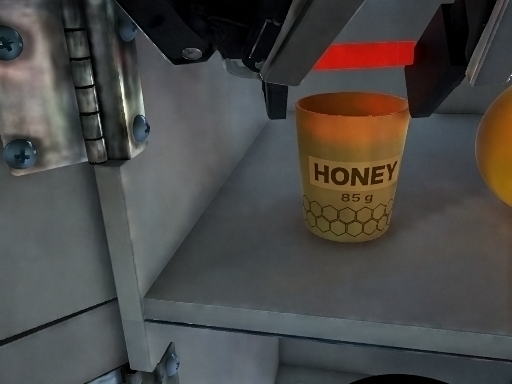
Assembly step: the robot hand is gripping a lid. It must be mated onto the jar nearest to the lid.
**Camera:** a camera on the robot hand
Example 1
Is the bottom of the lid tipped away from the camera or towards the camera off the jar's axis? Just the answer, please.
towards

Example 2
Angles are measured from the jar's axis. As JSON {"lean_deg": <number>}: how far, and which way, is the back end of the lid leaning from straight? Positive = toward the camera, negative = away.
{"lean_deg": -6}

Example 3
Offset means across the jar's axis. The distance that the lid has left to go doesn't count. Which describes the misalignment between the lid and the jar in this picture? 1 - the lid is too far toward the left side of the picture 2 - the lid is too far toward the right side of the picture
1

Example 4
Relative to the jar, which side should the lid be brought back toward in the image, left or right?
Right

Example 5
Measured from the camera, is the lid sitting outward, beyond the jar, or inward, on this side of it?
Inward

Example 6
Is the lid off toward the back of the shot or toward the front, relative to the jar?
Toward the front

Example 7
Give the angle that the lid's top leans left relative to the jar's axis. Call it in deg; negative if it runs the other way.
2

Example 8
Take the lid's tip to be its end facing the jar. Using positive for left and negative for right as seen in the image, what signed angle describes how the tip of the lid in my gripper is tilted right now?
-2°
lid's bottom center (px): (343, 66)
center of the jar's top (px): (351, 102)
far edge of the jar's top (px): (351, 91)
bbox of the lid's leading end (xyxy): [275, 63, 414, 70]
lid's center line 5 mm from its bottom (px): (343, 52)
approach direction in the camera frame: [0.03, 0.92, 0.40]
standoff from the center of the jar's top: 14.7 mm
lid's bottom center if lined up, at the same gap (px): (353, 64)
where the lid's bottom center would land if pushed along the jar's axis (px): (341, 105)
